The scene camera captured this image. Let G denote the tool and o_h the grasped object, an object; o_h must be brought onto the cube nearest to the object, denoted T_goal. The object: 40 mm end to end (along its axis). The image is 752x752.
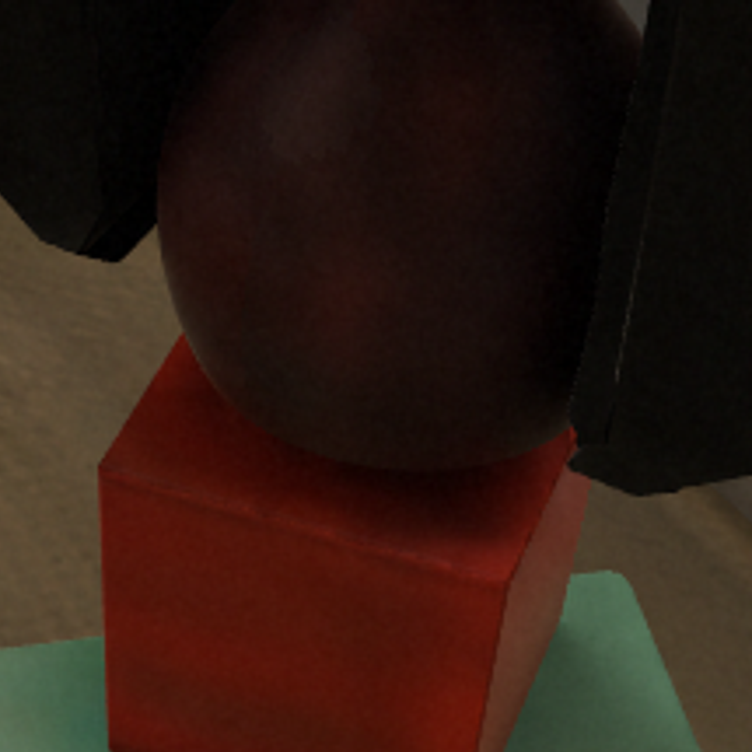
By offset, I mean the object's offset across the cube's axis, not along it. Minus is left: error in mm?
1.7 mm
